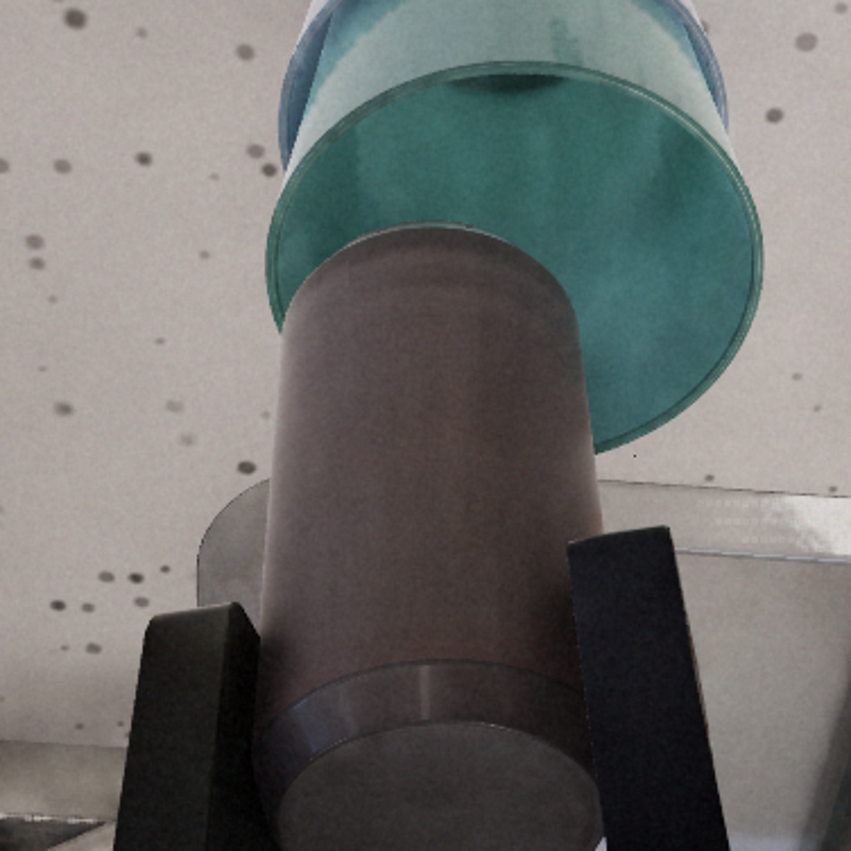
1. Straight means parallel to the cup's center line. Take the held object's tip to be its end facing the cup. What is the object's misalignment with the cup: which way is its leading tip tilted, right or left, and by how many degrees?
Left, 2 degrees

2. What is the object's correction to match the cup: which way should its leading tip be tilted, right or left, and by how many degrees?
Right, 2 degrees

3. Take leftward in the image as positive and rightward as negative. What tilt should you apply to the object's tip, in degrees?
-2°

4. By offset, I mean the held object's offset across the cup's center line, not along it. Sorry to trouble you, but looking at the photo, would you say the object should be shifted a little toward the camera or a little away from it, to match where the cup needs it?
toward

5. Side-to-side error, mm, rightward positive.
-8.0 mm

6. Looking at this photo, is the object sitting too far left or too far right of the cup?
It's sitting too far left.

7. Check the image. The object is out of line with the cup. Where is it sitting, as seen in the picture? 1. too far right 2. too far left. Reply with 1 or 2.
2

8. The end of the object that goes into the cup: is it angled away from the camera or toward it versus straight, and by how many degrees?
Toward the camera, 4°
